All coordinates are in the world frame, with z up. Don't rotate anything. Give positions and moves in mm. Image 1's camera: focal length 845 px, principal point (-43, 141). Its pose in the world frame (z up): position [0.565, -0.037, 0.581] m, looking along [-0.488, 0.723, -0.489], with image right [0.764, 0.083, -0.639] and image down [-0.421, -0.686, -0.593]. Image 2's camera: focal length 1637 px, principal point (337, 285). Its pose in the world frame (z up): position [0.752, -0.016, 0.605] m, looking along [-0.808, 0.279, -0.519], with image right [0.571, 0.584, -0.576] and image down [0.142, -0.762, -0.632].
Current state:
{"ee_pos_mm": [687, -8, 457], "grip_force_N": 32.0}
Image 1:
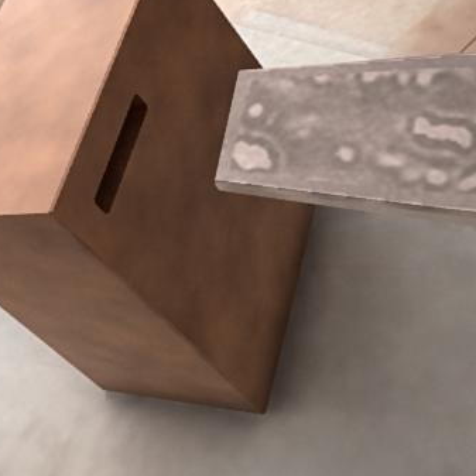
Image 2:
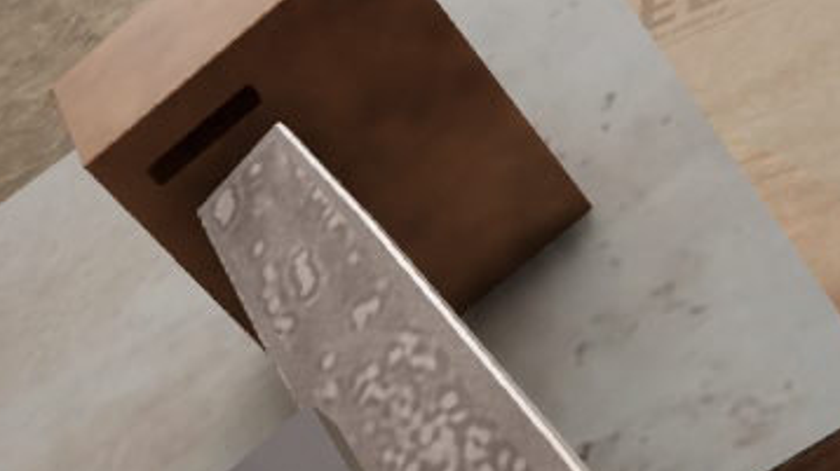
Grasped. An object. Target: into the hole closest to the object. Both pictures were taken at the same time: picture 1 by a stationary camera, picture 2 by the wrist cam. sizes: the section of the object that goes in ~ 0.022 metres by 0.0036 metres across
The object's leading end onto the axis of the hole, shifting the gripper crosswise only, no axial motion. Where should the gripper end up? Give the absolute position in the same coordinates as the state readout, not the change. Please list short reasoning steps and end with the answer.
Now at [687, -8, 457]
Move by [-1, -2, 0]
x: 687 - 1 = 686
y: -8 - 2 = -10
z: 457 + 0 = 457
Answer: [686, -10, 457]
